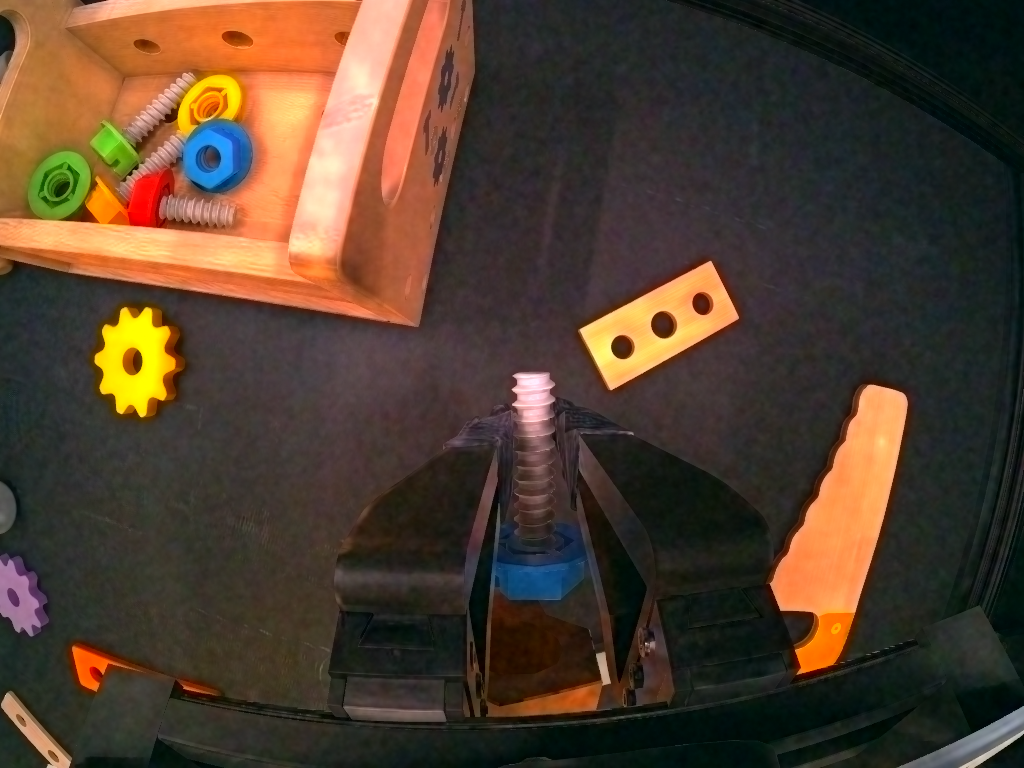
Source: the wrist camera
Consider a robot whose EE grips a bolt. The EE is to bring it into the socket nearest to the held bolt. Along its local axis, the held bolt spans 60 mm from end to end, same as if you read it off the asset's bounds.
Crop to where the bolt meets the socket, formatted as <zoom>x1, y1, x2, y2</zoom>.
<zoom>280, 280, 760, 760</zoom>
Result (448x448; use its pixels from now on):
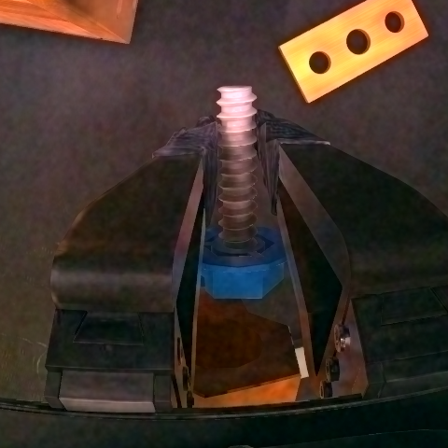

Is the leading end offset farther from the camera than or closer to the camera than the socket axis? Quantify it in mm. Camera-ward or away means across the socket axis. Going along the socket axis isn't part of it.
2 mm farther

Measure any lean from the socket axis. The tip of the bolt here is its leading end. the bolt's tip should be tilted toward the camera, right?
yes

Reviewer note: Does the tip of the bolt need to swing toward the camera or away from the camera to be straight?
The tip needs to swing 4° toward the camera.

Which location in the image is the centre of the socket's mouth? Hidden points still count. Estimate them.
(209, 338)

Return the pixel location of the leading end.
(238, 281)

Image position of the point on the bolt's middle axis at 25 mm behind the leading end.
(237, 205)

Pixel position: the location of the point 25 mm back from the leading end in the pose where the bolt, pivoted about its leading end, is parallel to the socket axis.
(250, 205)

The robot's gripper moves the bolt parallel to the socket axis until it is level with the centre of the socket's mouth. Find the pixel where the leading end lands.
(228, 339)

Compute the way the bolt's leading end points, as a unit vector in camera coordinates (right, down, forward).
[0.02, 1.00, 0.09]

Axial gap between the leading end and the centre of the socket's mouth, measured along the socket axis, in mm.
21 mm
